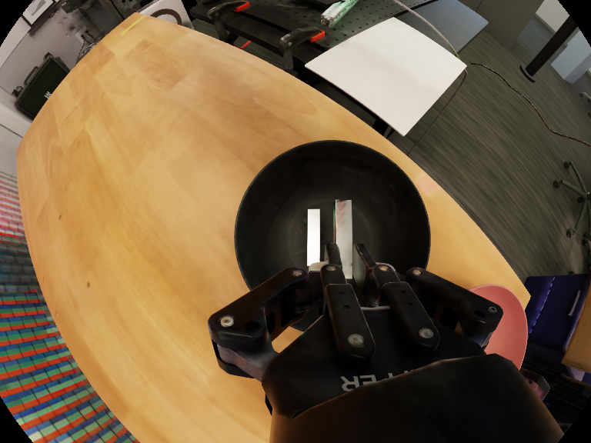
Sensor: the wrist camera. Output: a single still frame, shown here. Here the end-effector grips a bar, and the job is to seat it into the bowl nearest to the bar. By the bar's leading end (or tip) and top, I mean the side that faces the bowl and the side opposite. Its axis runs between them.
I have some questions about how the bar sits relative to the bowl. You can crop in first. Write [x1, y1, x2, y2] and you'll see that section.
[160, 50, 510, 400]
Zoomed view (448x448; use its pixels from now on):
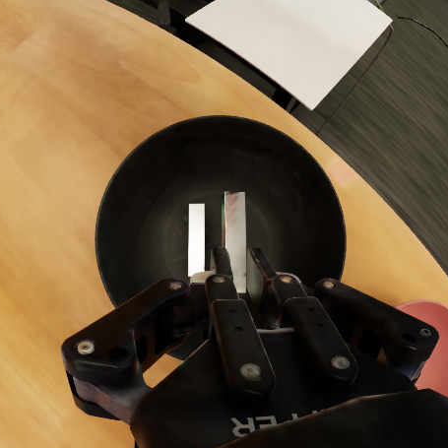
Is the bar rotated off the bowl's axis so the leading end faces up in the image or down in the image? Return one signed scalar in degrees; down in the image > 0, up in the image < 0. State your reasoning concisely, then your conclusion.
Leading end at [232, 243]
10 mm back along its center line: [235, 241]
If it were straight, that would be at [234, 241]
The difference has a component of 0.3 px down in the image
At about 1.75 px/mm, that's 0.3 / 1.75 = 0.2 mm
Its top leans asin(0.2 / 10) = 1° that way, so its leading end points up in the image
Answer: -1
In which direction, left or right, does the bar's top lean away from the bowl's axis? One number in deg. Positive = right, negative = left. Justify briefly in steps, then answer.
Leading end at [232, 243]
10 mm back along its center line: [235, 241]
If it were straight, that would be at [234, 241]
The difference has a component of 0.6 px right
At about 1.74 px/mm, that's 0.6 / 1.74 = 0.3 mm
Its top leans asin(0.3 / 10) = 2° that way, so its leading end points left
Answer: 2
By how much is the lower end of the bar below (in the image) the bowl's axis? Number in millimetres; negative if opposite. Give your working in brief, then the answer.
Leading end at [232, 243], bowl at [227, 233]
Gap along the axis ≈ 9.5 mm
Pushed straight in, it lands at [230, 244]
Its miss has a component of 11.0 px down in the image
Scale that way ≈ 1.57 px/mm
Offset = 11.0 / 1.57 = 7.0 mm
Answer: 7.0
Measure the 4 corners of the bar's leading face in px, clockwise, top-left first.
[221, 195], [241, 196], [242, 291], [221, 292]
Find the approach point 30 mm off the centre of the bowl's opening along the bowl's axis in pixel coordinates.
[234, 225]
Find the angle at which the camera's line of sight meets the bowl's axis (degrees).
11°
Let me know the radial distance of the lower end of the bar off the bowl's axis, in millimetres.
7.2 mm
